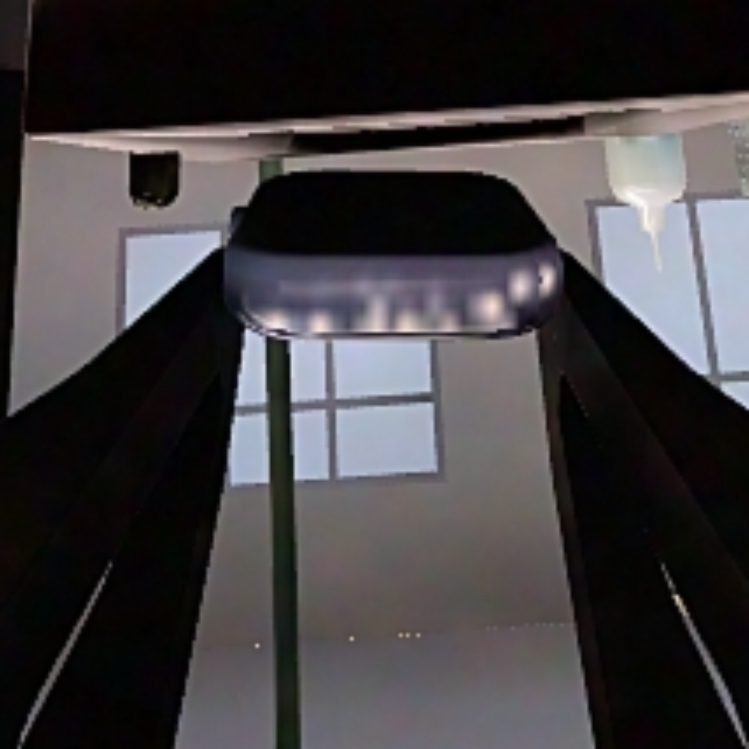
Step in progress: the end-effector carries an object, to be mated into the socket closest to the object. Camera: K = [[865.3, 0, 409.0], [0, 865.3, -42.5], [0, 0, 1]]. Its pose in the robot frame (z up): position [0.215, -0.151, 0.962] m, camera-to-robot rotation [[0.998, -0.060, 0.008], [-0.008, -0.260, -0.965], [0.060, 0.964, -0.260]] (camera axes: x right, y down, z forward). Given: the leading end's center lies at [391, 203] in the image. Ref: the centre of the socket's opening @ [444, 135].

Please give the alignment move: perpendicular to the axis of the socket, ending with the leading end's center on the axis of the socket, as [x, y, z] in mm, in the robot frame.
[7.6, 0.4, 0.0]

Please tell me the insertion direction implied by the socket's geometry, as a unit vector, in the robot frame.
[0.00, 0.00, -1.00]

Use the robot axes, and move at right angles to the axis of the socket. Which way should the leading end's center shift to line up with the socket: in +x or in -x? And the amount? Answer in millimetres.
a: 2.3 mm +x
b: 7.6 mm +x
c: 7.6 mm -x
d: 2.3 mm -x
b

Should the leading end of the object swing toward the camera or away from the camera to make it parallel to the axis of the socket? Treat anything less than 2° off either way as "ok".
Away

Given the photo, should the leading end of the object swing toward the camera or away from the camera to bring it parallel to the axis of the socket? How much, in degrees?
Away, 13°

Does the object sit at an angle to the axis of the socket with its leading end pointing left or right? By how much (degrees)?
Right, 4°

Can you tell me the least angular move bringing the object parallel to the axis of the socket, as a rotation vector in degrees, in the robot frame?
[-13, 4, 0]

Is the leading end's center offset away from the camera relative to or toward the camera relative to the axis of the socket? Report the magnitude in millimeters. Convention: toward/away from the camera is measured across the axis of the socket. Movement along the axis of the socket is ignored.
Hard to tell from this view: probably between 15.0 mm toward and 13.0 mm away. I'd look again from closer, or from another side.

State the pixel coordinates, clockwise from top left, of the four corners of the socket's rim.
[222, 134], [681, 106], [587, 136], [291, 154]

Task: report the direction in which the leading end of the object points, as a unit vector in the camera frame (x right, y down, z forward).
[0.02, -1.00, 0.03]

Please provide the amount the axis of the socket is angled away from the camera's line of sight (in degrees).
87°

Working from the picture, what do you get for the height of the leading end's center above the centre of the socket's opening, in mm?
8.2 mm

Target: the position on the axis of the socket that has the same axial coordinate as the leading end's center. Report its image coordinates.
[449, 199]

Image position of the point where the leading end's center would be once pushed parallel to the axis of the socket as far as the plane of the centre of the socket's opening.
[387, 139]
